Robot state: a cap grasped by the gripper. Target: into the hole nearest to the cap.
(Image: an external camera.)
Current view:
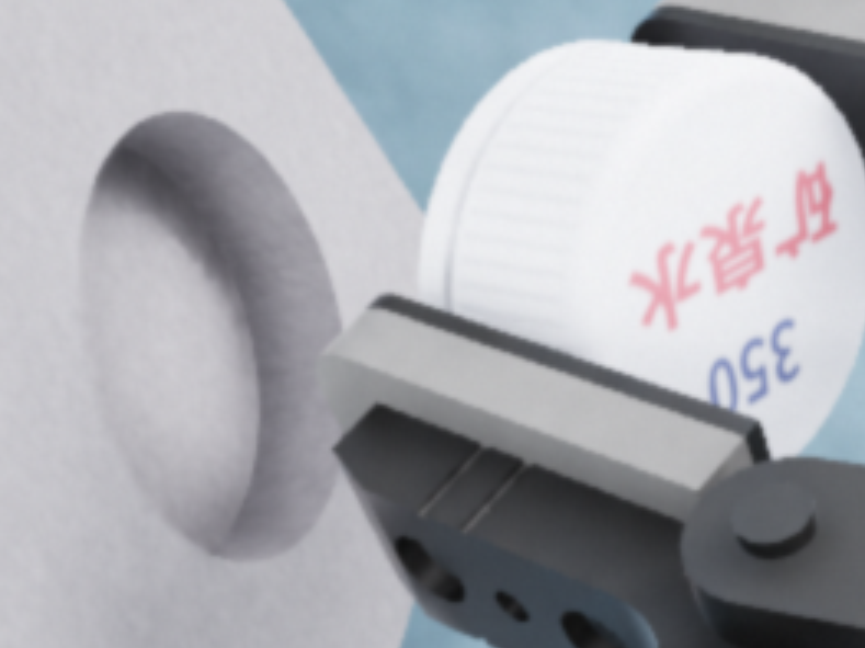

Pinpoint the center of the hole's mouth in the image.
(224,338)
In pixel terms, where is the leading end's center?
(577,261)
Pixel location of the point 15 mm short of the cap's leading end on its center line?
(721,284)
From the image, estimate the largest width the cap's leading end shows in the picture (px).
433 px
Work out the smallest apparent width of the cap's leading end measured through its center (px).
300 px
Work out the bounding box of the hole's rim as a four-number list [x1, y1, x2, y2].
[78, 110, 348, 561]
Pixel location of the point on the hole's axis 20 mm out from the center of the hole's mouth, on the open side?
(423,294)
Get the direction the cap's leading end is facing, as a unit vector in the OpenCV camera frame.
[-0.64, -0.25, 0.72]
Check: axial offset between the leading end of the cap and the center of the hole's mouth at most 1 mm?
No
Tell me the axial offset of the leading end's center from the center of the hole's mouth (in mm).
34.2 mm
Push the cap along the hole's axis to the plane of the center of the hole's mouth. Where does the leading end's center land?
(222,338)
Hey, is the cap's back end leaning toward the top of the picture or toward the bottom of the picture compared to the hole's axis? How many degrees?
Down, 15 deg
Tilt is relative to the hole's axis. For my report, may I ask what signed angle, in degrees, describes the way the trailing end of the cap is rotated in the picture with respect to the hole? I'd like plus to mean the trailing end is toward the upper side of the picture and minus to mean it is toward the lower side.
-15°
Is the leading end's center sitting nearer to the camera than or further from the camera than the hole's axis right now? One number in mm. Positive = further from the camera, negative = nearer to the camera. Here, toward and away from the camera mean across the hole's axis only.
-0.3
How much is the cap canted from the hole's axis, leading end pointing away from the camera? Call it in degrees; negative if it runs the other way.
21
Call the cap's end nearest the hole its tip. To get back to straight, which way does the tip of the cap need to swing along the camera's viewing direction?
Toward the camera
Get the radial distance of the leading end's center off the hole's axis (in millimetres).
0.3 mm
